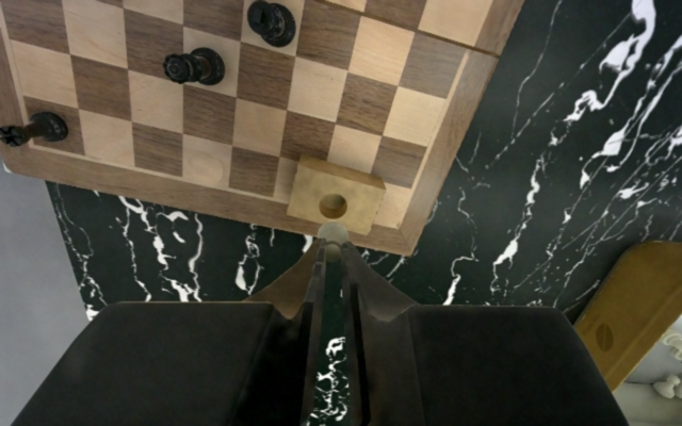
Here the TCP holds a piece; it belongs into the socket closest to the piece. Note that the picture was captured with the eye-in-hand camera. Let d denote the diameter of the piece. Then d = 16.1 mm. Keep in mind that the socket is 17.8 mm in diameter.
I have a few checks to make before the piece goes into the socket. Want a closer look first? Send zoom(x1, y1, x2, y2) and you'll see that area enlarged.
zoom(260, 160, 380, 280)
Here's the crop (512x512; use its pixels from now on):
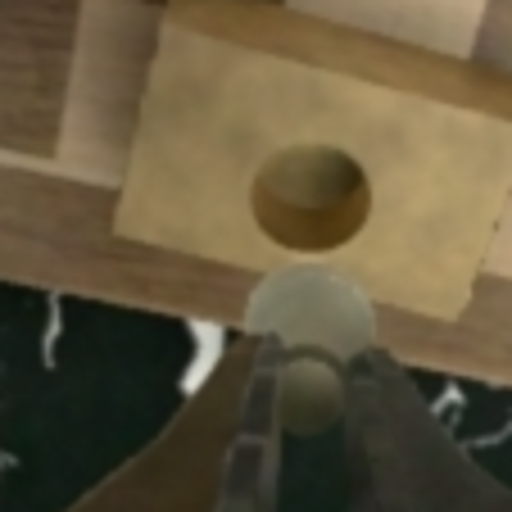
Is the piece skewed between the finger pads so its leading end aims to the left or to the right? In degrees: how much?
right, 0.2°
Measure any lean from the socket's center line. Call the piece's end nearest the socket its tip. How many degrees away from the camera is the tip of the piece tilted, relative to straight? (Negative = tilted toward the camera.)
6.7°
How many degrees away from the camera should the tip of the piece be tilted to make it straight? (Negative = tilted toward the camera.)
-6.7°
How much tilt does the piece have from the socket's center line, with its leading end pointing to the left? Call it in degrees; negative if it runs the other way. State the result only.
-0.7
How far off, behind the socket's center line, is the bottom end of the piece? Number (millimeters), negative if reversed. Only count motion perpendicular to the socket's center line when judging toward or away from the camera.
2
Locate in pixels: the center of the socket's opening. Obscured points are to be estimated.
[310, 199]
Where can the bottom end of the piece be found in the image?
[310, 319]
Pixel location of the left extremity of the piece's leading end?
[245, 318]
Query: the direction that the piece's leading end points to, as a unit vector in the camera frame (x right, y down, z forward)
[-0.01, -0.35, 0.94]
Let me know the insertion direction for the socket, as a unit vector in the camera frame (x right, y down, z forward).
[-0.02, -0.45, 0.89]
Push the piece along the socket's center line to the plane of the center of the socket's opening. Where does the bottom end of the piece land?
[311, 210]
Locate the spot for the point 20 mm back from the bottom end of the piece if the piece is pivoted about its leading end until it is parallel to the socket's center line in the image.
[308, 413]
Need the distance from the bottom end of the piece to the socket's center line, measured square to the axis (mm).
2 mm
